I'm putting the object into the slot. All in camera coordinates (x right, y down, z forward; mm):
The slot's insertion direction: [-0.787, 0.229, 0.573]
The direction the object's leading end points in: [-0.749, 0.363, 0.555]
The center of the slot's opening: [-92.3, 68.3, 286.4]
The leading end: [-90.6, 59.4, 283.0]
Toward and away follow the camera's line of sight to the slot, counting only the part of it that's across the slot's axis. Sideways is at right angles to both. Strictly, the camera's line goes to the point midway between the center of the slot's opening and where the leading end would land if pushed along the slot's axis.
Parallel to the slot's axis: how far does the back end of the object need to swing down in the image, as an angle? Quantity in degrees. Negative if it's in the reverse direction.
8
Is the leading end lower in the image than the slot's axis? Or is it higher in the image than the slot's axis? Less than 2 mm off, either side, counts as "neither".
higher
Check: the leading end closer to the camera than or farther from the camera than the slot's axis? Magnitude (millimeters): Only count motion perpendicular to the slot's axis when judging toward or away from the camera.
2.1 mm closer
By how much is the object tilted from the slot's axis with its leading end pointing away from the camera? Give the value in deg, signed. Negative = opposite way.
1
